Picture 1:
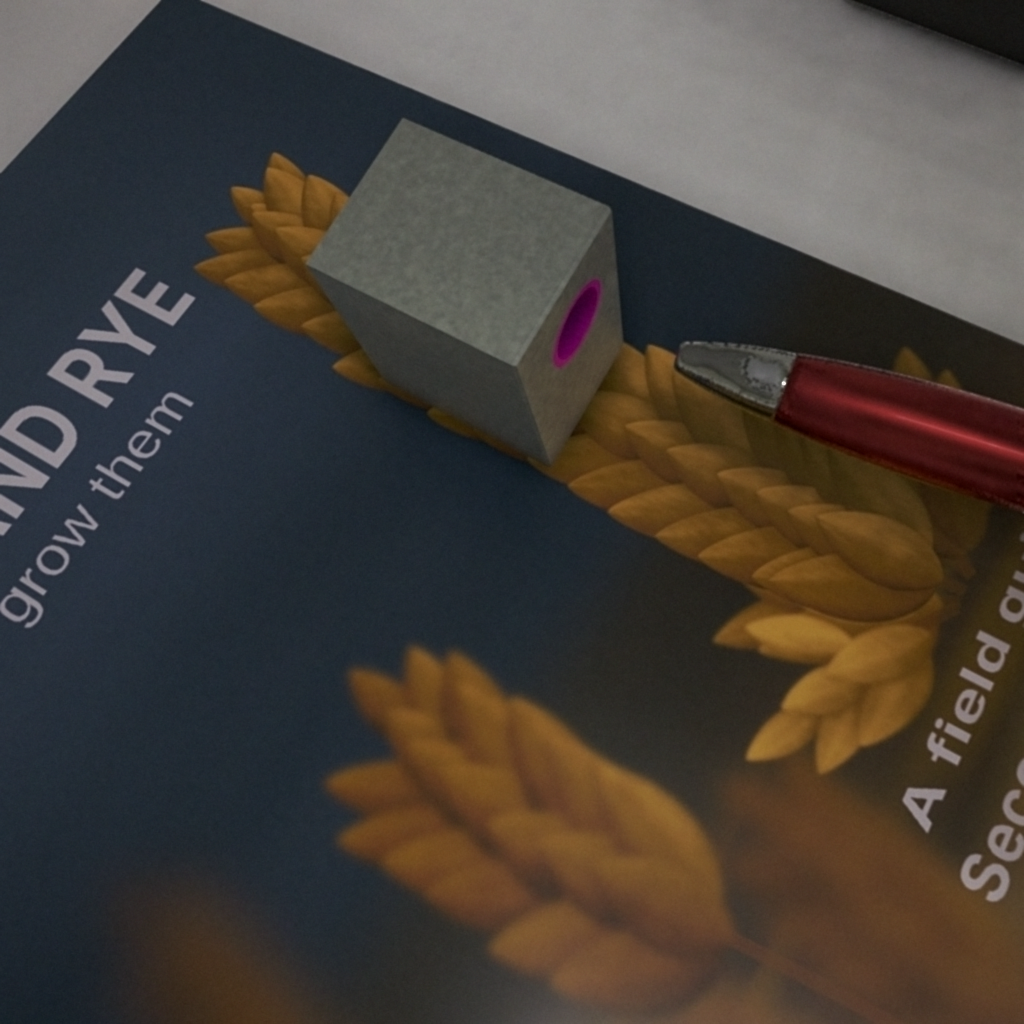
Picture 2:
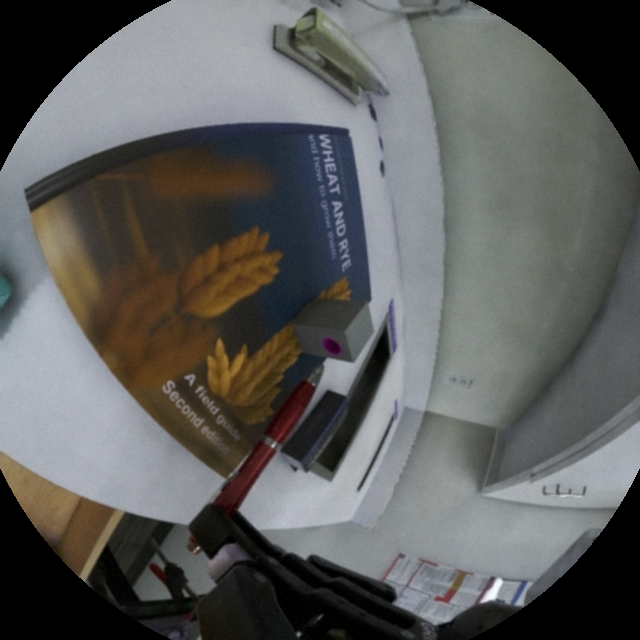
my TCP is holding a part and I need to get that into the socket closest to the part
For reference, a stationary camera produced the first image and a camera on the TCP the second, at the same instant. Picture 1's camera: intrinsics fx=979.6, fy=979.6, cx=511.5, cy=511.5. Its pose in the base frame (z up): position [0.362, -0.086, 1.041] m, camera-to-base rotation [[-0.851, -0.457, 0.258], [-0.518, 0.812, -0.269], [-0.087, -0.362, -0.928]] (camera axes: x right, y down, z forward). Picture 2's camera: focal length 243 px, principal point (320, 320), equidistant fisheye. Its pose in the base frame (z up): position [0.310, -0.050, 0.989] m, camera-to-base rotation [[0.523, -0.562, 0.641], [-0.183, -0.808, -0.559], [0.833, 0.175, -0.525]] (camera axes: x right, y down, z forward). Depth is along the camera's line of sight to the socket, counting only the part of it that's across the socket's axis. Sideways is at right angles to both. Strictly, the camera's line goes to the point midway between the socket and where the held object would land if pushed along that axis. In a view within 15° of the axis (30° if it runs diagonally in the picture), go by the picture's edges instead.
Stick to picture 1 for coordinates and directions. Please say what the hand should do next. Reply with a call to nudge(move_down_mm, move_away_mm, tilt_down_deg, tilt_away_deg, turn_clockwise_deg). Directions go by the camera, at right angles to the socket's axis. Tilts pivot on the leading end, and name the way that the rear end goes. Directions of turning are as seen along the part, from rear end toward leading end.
nudge(1.9, 1.0, 8, -5, 0)
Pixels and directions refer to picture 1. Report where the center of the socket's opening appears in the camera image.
(577, 323)
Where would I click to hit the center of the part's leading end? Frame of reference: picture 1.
(677, 355)
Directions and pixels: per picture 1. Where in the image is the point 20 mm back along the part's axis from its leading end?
(818, 398)
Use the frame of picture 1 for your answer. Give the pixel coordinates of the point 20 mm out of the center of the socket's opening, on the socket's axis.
(701, 382)
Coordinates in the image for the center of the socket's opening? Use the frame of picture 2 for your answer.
(331, 346)
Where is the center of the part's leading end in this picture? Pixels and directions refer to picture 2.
(322, 364)
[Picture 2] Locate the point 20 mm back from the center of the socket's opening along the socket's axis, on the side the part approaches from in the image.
(315, 367)
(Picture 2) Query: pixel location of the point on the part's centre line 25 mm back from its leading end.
(299, 398)
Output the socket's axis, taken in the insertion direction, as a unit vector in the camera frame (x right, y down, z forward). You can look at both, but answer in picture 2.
[0.52, -0.56, 0.64]
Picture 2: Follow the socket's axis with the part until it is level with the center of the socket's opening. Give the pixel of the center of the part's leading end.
(334, 348)
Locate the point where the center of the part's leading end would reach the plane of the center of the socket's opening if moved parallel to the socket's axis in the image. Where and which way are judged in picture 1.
(581, 310)
